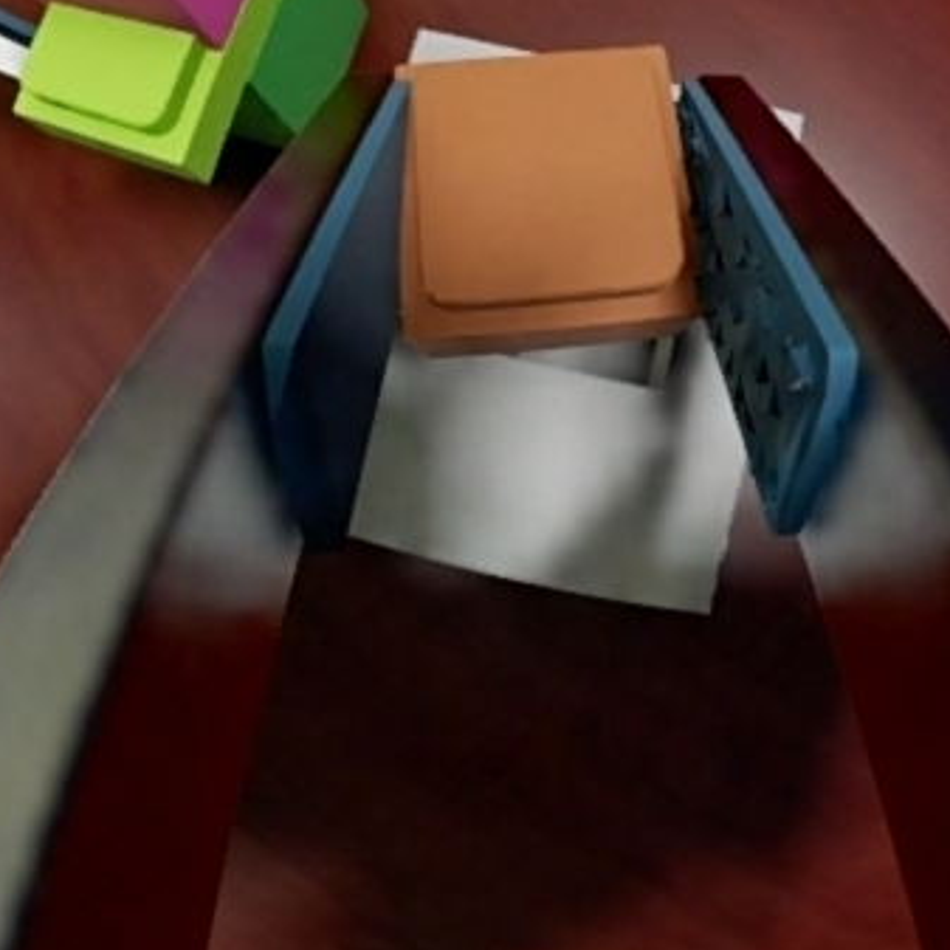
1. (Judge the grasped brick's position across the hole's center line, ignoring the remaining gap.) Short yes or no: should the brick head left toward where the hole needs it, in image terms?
No
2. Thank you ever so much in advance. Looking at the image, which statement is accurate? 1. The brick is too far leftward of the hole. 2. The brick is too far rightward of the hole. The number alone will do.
1
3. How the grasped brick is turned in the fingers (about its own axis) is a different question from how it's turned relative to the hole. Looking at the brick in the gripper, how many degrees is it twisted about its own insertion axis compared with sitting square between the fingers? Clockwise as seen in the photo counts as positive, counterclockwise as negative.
-5°
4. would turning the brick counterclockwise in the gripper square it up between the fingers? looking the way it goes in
no
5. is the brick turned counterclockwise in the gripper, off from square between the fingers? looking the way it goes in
yes
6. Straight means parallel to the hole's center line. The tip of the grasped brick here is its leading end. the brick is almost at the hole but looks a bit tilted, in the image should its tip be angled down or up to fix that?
its tip should be angled up.
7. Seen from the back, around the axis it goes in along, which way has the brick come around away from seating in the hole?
Counterclockwise
